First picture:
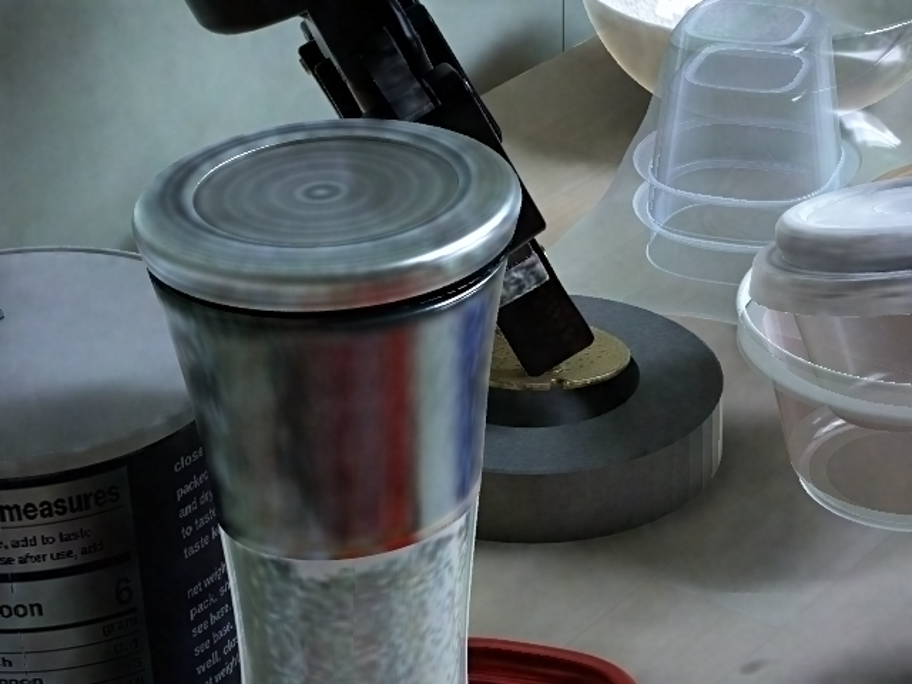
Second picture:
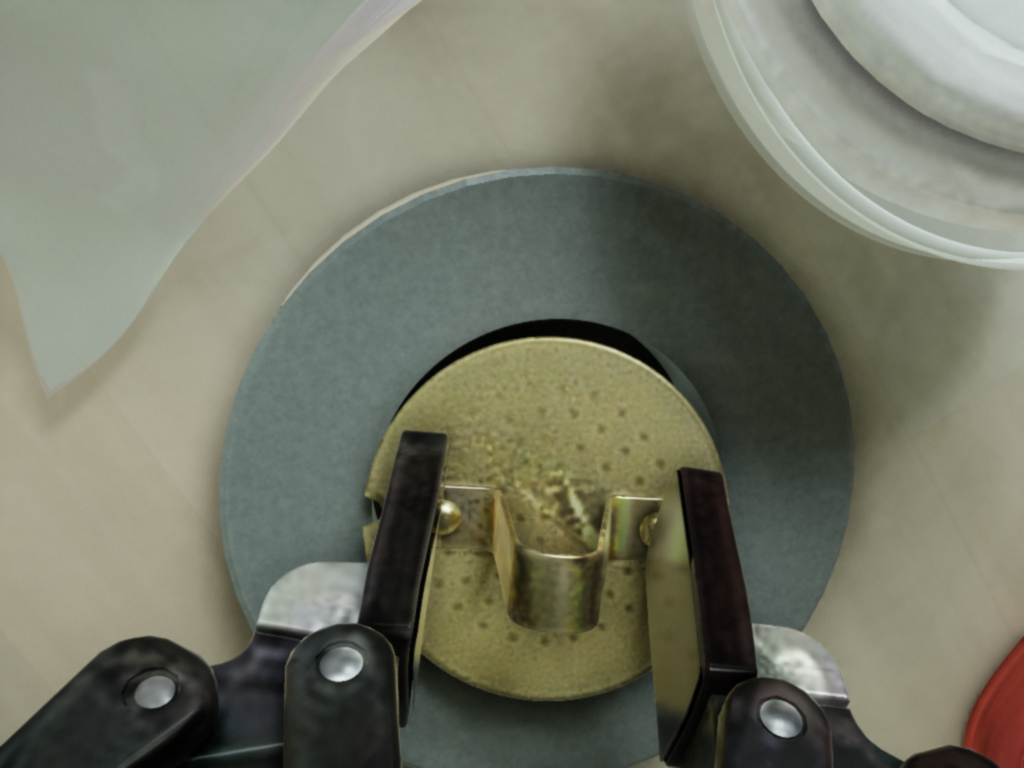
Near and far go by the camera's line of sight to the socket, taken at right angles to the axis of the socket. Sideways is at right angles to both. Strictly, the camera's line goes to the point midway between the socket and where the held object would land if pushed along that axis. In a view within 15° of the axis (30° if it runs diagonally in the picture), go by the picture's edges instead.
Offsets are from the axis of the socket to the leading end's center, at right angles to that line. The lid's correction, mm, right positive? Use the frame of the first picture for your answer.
2.2 mm
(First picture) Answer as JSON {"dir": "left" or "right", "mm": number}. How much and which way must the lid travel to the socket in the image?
{"dir": "right", "mm": 2.2}
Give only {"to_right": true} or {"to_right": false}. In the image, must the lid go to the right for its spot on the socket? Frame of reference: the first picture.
{"to_right": true}
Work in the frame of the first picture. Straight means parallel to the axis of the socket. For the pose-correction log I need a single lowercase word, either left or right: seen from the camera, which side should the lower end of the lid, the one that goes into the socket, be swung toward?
right
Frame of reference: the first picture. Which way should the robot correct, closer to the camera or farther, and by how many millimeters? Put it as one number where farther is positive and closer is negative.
-1.4 mm
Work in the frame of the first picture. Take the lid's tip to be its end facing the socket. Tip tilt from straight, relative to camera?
9° toward the camera.
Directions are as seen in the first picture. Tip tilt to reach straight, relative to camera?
9° away from the camera.
